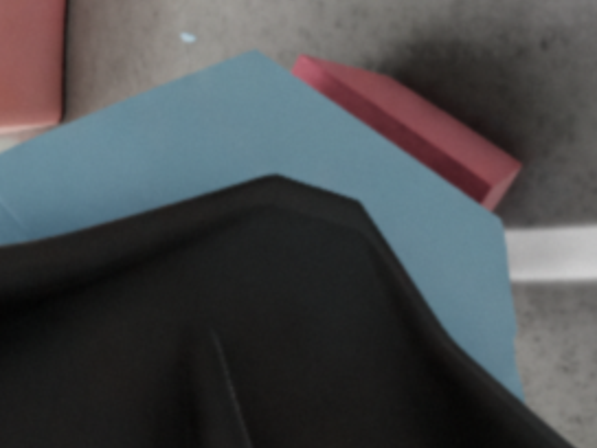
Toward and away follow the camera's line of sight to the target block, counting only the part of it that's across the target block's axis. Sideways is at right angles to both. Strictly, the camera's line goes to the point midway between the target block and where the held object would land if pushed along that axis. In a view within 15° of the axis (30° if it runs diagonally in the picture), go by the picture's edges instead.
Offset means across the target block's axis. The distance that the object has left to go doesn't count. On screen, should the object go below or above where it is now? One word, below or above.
above
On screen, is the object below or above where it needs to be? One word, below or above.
below
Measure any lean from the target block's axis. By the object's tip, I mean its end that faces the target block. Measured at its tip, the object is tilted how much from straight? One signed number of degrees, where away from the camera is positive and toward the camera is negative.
+8°
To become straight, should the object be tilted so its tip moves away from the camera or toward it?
It should be tilted so its tip moves toward the camera.
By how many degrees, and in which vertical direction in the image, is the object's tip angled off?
21° up
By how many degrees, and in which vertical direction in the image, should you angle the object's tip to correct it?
21° down
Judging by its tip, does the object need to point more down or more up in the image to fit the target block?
down
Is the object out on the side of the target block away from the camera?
No
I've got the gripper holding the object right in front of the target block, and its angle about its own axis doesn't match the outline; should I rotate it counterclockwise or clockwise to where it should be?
Rotate it 6° counterclockwise.
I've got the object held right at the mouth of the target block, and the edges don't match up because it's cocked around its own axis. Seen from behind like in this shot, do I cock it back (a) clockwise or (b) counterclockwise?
b
